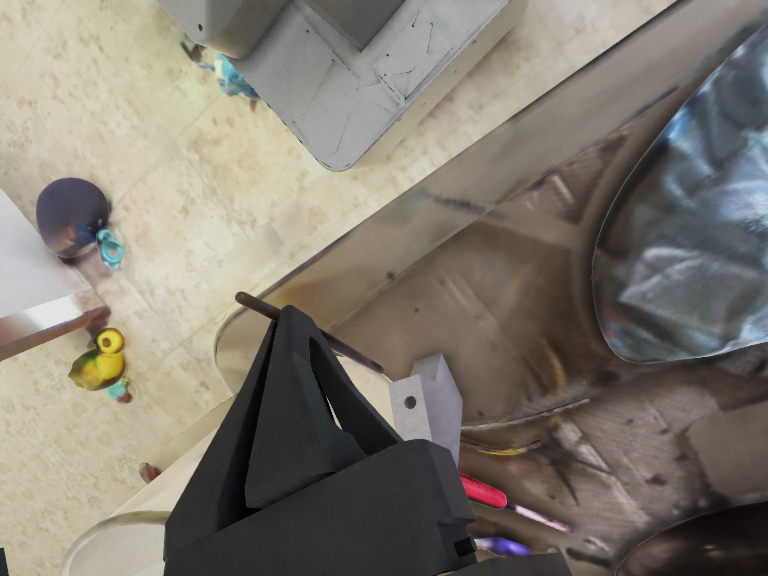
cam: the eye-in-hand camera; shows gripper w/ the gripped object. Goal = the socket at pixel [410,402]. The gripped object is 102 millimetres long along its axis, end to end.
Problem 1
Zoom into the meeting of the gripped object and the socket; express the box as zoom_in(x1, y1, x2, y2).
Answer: zoom_in(340, 330, 450, 440)
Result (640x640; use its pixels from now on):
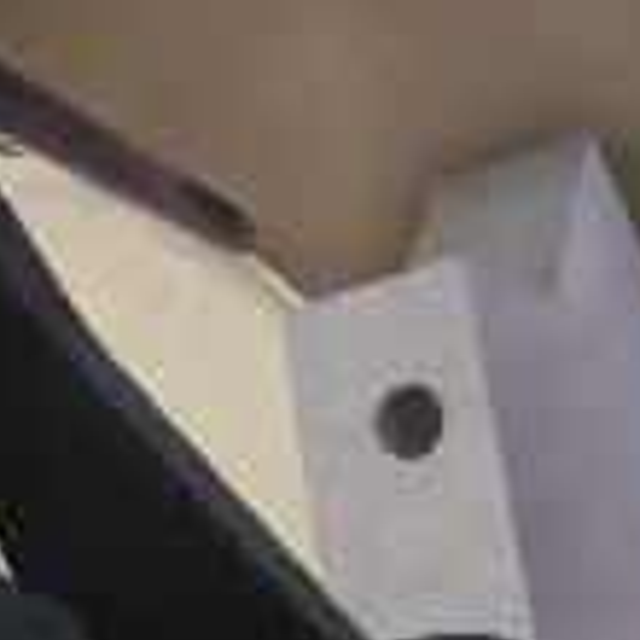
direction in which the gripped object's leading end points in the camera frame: [0.47, 0.41, 0.78]
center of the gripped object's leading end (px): (245,237)
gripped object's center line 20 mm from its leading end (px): (132,178)
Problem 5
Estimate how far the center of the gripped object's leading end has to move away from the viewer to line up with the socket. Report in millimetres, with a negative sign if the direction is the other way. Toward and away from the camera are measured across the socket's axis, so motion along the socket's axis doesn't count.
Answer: -13.7
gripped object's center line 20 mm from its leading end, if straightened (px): (126,182)
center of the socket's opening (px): (408,421)
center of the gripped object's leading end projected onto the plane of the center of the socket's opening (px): (328,276)
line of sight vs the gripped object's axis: 32°
